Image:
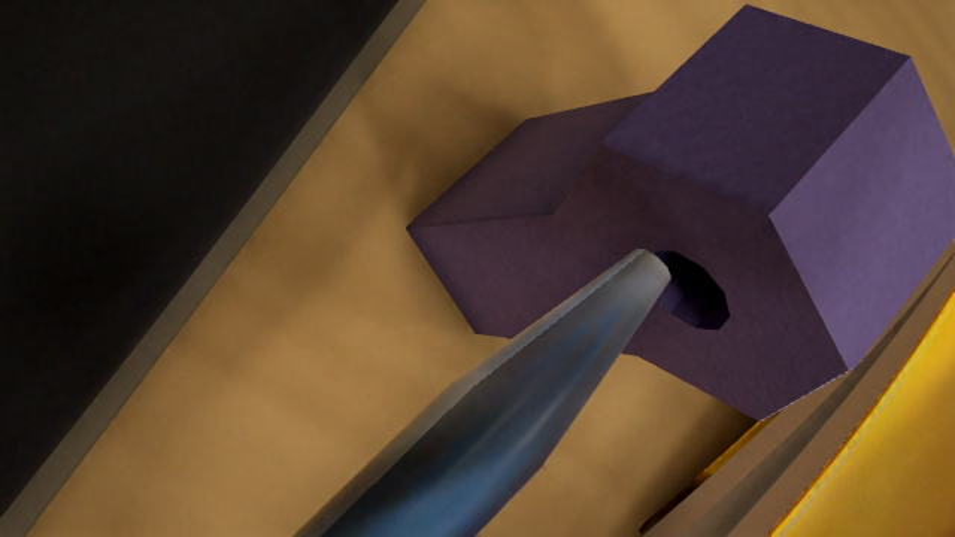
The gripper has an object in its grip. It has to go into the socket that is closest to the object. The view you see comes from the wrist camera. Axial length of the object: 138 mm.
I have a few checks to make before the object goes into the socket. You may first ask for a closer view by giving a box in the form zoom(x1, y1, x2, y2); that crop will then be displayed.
zoom(310, 10, 820, 520)
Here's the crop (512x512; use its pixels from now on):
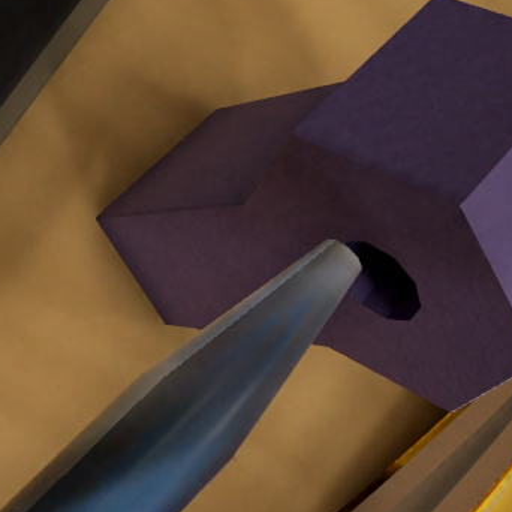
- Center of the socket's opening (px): (376, 281)
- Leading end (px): (343, 255)
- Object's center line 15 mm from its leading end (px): (225, 380)
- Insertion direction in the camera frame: [0.65, -0.62, 0.44]
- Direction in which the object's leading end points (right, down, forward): [0.67, -0.67, 0.32]
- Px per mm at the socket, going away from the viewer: 6.1
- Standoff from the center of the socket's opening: 0.004 m
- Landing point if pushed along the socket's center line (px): (370, 226)
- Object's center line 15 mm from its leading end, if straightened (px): (232, 374)
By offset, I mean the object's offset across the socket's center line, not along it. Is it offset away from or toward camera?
Toward
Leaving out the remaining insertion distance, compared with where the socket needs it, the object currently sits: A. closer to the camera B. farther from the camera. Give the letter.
A
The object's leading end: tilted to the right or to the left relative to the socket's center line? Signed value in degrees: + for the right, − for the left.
0
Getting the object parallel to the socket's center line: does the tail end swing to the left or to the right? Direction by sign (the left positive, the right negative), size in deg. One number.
0
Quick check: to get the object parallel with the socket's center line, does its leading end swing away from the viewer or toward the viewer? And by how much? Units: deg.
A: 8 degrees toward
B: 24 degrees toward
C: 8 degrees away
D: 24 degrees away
C
